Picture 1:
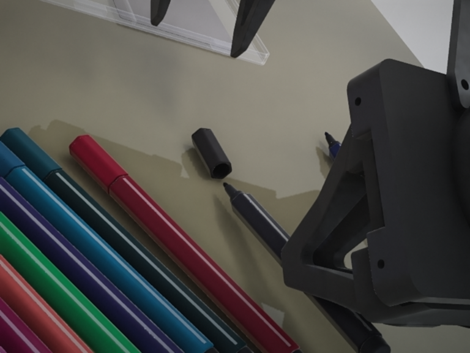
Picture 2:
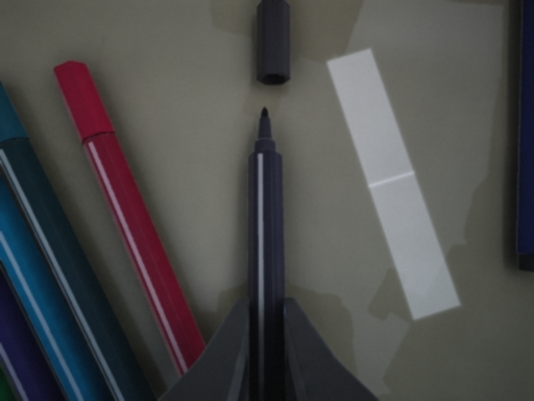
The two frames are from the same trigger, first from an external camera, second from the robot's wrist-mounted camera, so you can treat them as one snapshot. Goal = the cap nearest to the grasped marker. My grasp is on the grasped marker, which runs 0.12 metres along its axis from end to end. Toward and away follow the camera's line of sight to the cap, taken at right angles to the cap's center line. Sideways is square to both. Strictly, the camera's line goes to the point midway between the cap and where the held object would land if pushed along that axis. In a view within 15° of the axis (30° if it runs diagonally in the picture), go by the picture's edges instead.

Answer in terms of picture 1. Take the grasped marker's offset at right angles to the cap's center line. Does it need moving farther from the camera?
Yes.
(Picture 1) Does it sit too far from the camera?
No.
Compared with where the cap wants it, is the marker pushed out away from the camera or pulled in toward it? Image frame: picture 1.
Pulled in
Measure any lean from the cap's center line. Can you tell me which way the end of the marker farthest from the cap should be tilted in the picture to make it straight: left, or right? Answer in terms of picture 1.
Left
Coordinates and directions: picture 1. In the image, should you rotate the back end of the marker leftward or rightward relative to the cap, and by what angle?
Leftward, 8°
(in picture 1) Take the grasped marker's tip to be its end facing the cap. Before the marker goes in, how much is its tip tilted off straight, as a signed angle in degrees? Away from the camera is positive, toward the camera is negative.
+6°
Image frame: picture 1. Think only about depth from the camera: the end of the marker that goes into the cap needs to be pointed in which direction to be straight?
Toward the camera
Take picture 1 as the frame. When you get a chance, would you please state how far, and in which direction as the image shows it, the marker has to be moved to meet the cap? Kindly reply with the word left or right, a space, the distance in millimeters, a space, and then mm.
right 2 mm
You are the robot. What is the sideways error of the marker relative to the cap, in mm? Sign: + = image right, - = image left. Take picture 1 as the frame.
-2 mm
